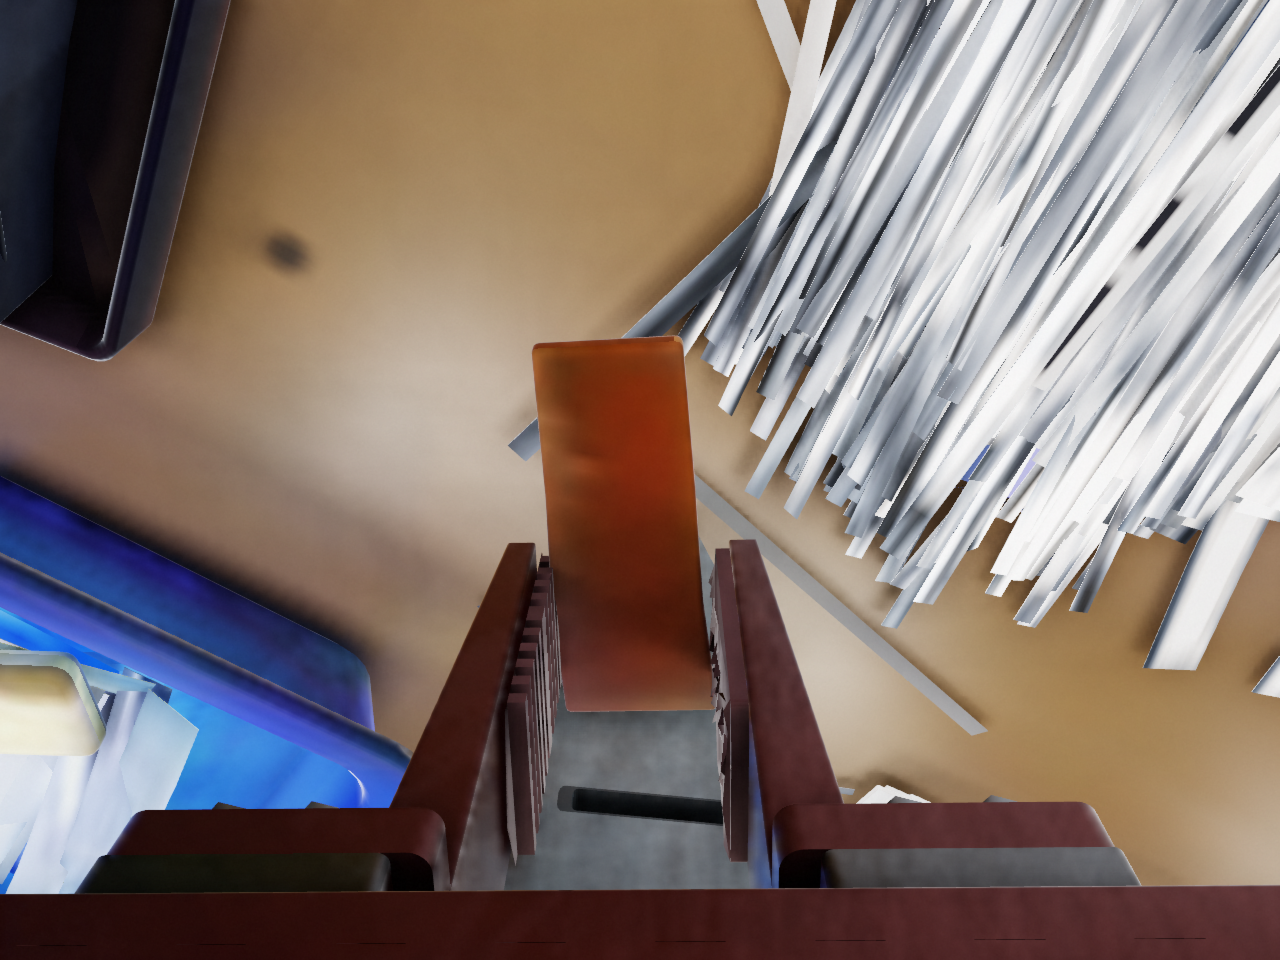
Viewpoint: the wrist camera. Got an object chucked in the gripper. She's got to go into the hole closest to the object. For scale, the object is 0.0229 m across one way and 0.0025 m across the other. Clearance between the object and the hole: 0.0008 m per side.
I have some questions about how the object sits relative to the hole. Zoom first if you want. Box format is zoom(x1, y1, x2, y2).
zoom(300, 290, 950, 940)
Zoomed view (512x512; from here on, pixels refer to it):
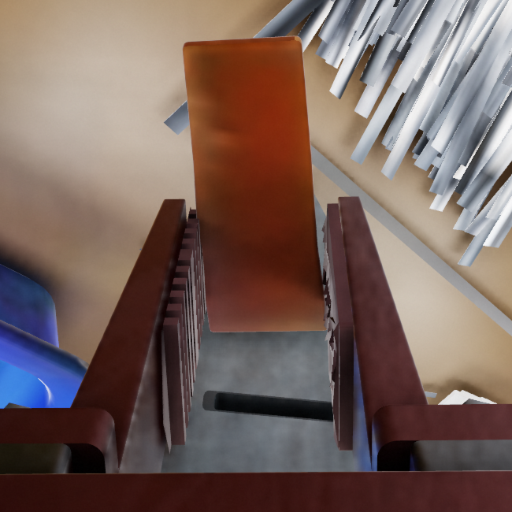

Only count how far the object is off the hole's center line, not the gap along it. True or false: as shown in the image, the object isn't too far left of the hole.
False

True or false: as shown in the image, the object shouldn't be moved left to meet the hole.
True

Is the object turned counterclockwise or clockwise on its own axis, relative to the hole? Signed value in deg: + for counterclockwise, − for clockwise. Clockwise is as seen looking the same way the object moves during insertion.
1.8

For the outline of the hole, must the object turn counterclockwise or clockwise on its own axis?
clockwise

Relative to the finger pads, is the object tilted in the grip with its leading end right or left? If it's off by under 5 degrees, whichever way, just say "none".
none

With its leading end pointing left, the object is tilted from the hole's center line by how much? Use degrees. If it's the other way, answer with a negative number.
-7.4

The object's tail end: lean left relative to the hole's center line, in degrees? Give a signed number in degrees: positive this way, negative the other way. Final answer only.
7.4

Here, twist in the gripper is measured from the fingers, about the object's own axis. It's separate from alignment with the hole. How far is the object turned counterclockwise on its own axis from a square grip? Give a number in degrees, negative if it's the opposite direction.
-1.3

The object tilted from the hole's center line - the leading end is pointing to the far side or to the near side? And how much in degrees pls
0.0 degrees

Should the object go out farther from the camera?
No

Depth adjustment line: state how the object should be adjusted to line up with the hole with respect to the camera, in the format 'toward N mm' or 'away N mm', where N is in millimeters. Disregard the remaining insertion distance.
toward 9 mm

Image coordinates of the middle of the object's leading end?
(269, 328)

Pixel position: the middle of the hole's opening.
(277, 406)

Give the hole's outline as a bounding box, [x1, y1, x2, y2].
[213, 392, 340, 421]

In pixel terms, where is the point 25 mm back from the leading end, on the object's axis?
(259, 233)

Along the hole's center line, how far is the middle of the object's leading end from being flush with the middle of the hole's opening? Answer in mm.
12 mm

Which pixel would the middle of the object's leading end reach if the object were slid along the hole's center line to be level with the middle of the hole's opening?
(265, 367)

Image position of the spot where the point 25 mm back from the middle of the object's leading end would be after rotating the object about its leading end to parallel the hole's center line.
(278, 234)

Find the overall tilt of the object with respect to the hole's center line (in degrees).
7.4
